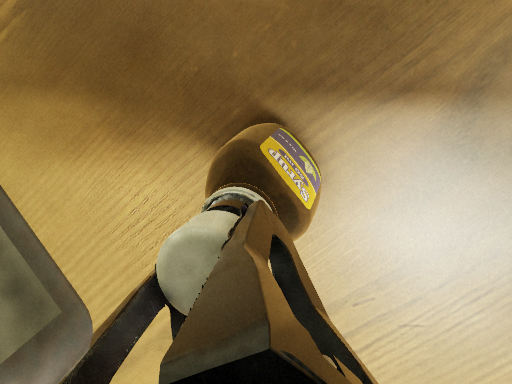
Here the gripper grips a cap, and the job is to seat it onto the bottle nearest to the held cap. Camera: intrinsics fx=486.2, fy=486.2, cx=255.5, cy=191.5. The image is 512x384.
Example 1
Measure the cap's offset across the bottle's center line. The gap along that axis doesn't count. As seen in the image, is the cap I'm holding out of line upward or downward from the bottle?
upward
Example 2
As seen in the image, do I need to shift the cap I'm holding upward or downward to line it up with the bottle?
downward
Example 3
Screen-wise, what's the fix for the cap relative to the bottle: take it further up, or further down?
Take it further down on the screen.
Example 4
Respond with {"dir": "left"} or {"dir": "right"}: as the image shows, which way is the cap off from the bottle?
{"dir": "right"}
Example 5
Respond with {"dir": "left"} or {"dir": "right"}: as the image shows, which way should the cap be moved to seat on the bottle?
{"dir": "left"}
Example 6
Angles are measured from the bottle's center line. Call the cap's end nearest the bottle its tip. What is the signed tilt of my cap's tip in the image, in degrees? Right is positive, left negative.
3°
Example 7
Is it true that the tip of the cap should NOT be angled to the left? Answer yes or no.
no
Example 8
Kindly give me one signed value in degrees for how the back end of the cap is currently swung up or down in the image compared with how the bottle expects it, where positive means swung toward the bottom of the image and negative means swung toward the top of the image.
-4°
